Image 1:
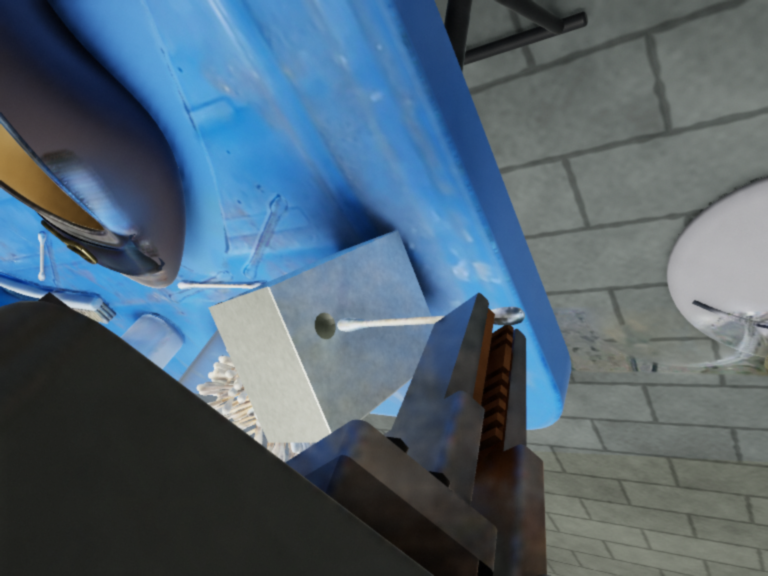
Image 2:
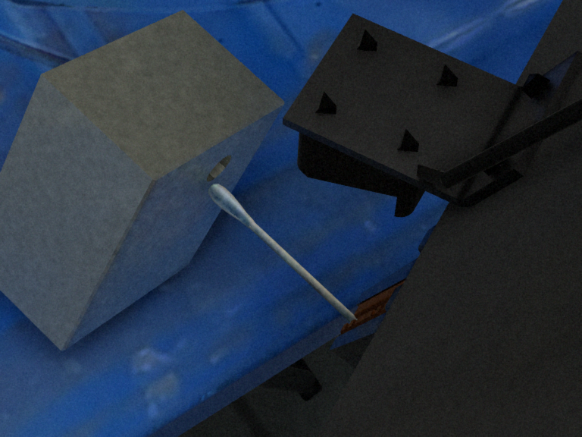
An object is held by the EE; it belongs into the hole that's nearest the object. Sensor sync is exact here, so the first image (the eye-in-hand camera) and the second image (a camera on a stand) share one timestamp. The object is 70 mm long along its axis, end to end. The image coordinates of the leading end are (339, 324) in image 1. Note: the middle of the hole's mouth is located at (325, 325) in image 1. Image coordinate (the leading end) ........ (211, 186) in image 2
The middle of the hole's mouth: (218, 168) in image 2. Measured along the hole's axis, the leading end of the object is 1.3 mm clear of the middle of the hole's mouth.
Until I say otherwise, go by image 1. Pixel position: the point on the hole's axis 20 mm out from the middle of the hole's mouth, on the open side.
(367, 316)
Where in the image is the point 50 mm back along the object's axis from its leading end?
(456, 318)
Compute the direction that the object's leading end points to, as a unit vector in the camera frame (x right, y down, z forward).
[-0.69, 0.08, 0.72]
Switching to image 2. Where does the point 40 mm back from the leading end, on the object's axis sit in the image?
(322, 290)
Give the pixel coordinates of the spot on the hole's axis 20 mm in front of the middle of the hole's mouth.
(275, 221)
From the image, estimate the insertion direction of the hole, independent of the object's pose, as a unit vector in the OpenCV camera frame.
[-0.72, -0.67, 0.19]
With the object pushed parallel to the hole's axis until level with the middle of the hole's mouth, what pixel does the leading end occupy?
(207, 183)
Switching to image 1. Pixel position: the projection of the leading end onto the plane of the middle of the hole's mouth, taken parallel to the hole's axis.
(337, 325)
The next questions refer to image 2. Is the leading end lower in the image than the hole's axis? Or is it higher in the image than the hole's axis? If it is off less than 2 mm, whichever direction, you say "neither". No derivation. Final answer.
lower
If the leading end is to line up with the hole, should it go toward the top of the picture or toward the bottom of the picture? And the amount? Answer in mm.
up, 4.8 mm
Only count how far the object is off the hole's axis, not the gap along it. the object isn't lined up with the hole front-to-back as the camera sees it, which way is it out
back, away from the camera
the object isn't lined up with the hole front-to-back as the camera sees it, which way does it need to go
forward, toward the camera
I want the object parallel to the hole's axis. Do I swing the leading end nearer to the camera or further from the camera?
nearer
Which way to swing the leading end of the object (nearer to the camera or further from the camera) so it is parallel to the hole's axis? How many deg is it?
nearer, 7 degrees
